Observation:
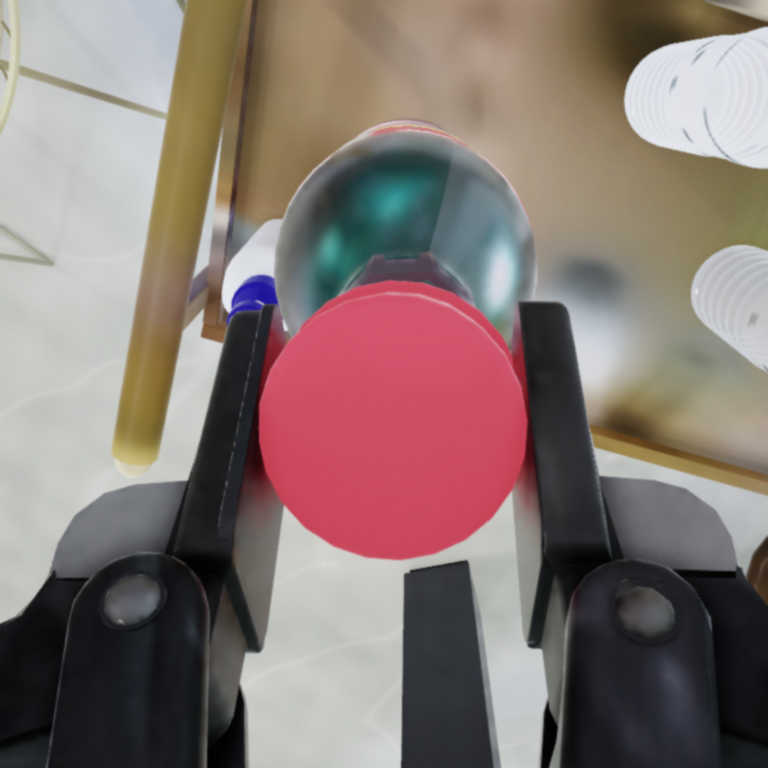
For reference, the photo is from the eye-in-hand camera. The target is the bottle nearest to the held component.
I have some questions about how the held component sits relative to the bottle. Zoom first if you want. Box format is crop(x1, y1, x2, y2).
crop(150, 260, 550, 660)
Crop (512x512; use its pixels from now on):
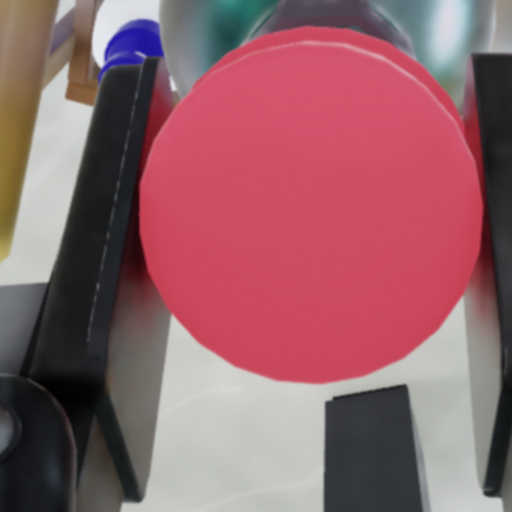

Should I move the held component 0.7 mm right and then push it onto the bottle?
No. Swing the held component's rear end 13° to the far side, pivoting on its leading end. Then make that move, and slide it straight on.

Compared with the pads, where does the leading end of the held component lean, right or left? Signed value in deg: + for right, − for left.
0
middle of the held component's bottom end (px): (317, 184)
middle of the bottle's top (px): (326, 109)
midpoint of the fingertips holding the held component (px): (317, 122)
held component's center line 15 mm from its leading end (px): (311, 208)
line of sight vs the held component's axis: 9°
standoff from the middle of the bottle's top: 27.0 mm
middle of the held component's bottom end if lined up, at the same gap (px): (324, 185)
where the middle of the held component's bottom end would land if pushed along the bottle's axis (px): (321, 108)
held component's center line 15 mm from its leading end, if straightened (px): (314, 243)
